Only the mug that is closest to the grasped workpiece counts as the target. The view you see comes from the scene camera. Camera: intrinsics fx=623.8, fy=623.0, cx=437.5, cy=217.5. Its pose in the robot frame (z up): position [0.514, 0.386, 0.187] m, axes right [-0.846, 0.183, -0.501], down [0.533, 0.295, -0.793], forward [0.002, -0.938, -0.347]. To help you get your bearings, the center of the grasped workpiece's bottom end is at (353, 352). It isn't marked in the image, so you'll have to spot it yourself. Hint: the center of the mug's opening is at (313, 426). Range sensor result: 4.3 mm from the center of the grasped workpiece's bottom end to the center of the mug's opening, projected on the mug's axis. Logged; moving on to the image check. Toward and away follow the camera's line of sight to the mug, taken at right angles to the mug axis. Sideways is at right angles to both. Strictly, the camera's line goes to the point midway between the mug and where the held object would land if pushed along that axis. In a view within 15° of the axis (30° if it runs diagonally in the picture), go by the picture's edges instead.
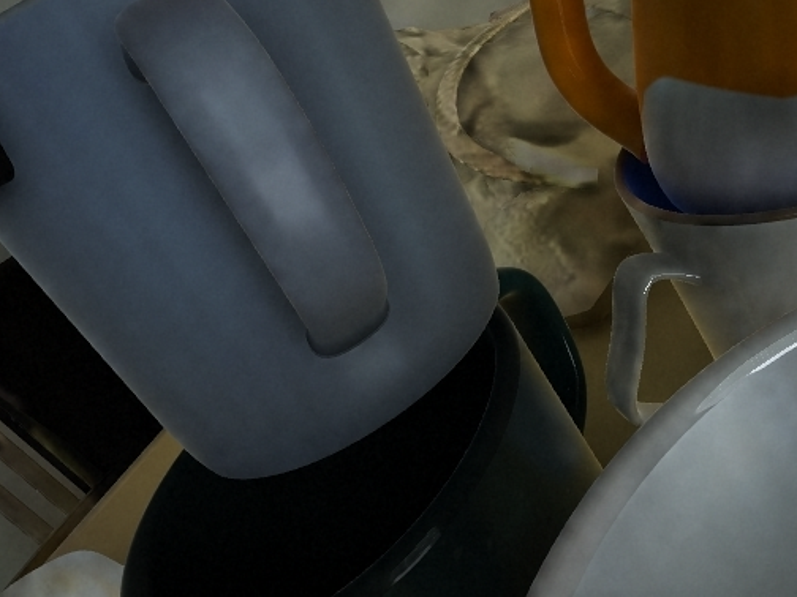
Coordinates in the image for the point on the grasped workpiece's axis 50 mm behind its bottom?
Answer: (237, 168)
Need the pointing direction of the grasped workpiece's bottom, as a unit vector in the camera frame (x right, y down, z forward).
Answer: [0.46, 0.85, 0.26]
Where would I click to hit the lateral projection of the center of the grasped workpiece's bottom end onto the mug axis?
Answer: (302, 413)
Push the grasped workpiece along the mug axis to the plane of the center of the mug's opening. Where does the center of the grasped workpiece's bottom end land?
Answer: (363, 365)
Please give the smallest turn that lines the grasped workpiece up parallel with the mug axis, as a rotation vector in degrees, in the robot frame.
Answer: [-5, 3, 0]
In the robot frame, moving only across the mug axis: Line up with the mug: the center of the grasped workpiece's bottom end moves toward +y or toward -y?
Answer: +y
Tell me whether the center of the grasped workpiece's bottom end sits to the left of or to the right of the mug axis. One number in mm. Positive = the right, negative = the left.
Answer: 17
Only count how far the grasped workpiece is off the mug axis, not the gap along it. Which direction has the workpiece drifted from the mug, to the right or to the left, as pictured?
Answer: It has drifted to the right.
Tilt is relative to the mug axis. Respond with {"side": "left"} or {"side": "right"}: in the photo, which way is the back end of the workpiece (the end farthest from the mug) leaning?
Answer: {"side": "right"}
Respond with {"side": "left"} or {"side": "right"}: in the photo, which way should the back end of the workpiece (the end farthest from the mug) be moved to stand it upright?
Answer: {"side": "left"}
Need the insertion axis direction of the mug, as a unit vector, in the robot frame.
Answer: [0.00, 0.00, -1.00]
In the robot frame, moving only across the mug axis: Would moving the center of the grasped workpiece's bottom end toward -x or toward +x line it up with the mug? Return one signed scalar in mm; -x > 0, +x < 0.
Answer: -14
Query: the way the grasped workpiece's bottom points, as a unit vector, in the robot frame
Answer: [0.06, 0.10, -0.99]
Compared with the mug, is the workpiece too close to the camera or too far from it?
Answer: Too far
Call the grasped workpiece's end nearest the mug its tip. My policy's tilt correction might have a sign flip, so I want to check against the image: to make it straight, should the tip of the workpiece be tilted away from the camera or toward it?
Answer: The tip should be tilted away from the camera.
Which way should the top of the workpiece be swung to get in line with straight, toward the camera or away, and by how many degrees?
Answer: Toward the camera, 4°
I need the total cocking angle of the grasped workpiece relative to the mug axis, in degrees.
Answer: 7 degrees
